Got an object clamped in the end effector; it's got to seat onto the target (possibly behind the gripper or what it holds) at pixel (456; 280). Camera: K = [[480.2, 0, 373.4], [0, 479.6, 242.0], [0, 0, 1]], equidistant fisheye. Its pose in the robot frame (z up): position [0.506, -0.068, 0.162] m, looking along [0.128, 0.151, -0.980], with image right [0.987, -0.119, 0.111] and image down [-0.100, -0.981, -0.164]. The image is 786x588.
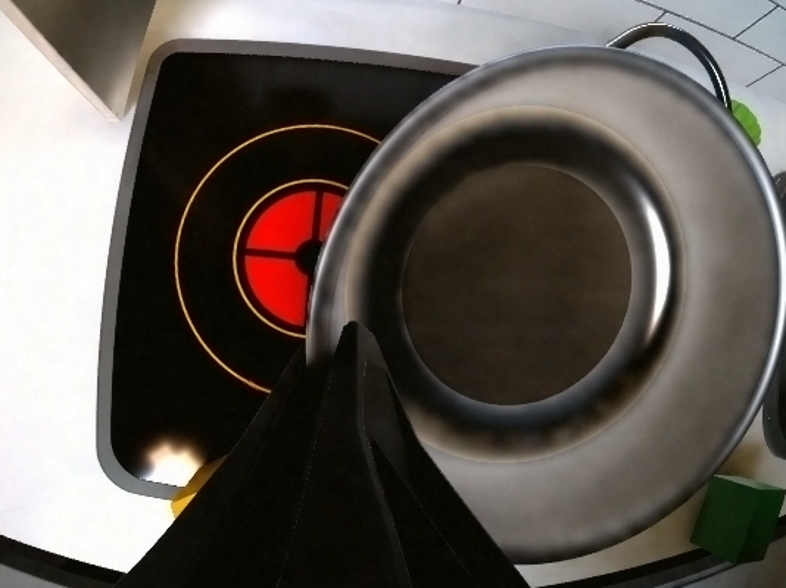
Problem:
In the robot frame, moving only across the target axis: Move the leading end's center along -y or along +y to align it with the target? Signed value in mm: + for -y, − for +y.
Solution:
-8
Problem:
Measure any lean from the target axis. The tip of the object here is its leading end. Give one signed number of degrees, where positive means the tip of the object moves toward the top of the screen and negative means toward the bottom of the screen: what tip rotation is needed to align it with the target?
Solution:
-14.4
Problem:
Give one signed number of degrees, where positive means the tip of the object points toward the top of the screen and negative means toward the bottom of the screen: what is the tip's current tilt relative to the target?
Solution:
14.4
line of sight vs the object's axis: 22.8 degrees
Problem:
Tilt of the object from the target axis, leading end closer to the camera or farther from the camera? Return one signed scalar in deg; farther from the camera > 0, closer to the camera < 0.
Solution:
8.2
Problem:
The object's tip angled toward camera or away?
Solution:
away
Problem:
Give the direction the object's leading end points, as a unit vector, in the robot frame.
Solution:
[0.12, 0.26, -0.96]
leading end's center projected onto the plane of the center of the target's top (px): (480, 298)
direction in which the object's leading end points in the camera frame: [-0.02, -0.11, 0.99]
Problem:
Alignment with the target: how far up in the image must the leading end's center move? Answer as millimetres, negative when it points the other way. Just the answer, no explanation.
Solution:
9
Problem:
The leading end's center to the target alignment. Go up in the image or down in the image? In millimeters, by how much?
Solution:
9 mm up
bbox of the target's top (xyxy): [110, 51, 691, 474]
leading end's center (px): (525, 291)
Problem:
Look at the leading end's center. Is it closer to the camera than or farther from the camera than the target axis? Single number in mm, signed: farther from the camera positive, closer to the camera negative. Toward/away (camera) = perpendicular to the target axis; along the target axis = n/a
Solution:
8
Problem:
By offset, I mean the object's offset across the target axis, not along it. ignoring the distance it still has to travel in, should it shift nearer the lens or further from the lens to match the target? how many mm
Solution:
nearer the lens, 8 mm
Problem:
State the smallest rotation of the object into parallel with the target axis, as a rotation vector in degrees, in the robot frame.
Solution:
[-15, 7, 0]
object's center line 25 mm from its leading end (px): (556, 310)
